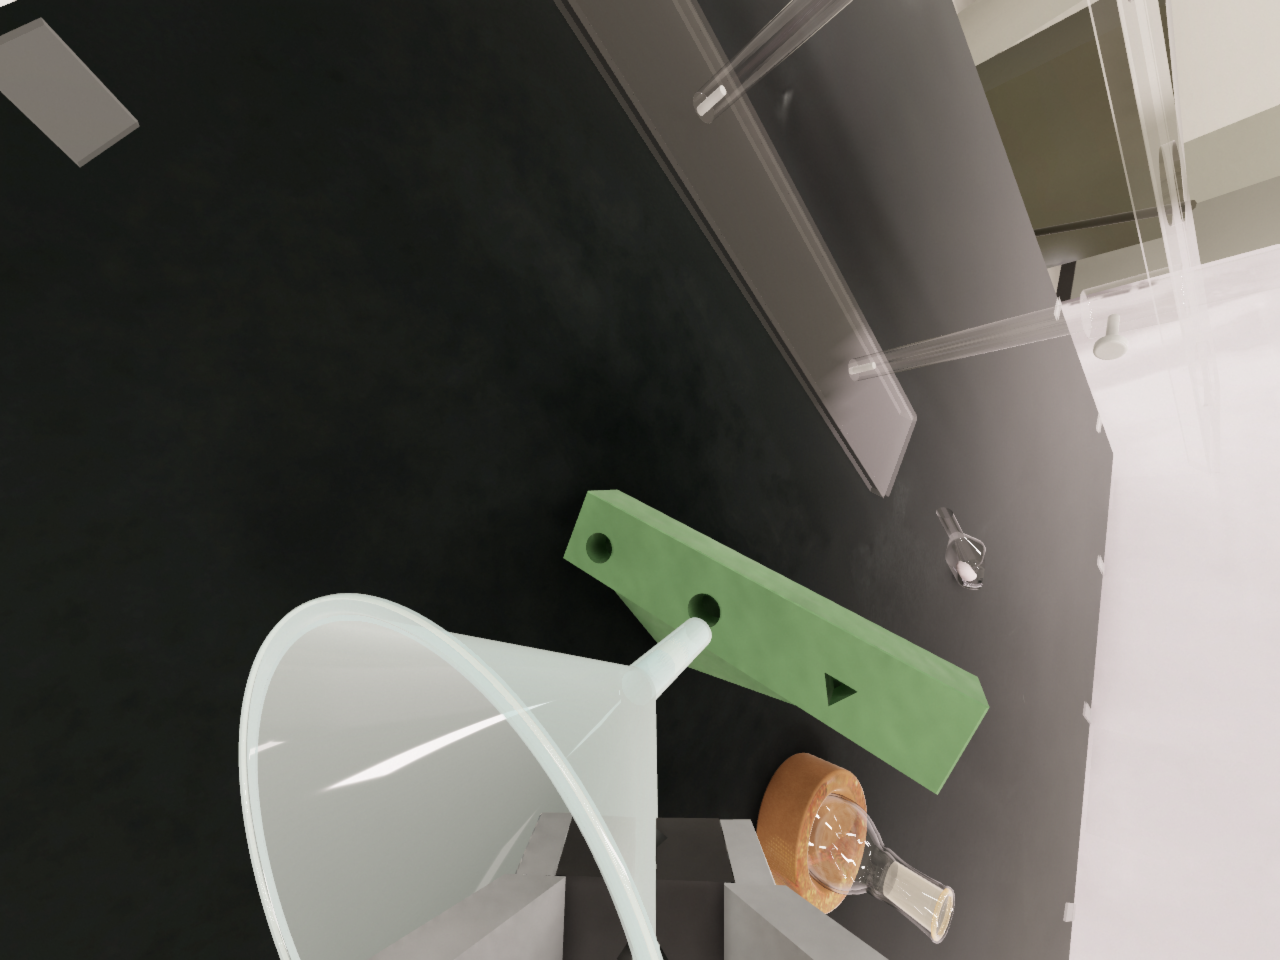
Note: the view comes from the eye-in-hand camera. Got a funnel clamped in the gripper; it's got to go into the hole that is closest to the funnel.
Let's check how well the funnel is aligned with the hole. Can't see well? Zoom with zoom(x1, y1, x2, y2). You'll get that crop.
zoom(630, 580, 740, 690)
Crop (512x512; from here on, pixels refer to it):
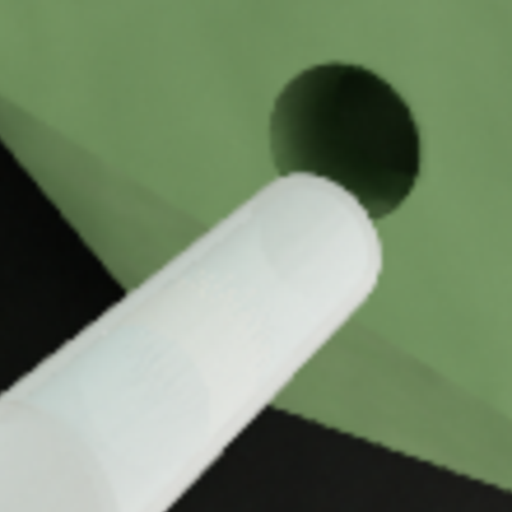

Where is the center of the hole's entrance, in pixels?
(343, 143)

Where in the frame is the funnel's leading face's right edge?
(380, 255)

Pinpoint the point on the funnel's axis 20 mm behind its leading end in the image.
(188, 357)

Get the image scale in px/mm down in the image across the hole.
12.9

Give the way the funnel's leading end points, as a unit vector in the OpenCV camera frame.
[0.50, -0.09, 0.86]

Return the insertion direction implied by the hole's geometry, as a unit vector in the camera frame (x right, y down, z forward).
[0.47, 0.00, 0.88]

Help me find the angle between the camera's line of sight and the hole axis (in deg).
25

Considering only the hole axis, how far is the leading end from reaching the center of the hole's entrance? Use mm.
14.1 mm

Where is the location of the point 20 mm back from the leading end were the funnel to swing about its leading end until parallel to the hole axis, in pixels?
(198, 331)

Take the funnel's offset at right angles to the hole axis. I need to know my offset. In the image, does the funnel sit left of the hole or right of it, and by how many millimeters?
Right of it, 3.0 mm

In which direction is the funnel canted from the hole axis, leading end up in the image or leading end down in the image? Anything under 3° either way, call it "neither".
Up

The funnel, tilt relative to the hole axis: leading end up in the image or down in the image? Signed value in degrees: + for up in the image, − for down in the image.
5

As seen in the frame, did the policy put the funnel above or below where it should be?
Below

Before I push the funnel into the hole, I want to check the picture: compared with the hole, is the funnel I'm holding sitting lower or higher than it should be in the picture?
lower

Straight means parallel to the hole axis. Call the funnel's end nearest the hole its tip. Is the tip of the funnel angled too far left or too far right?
Too far right

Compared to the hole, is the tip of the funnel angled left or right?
Right.
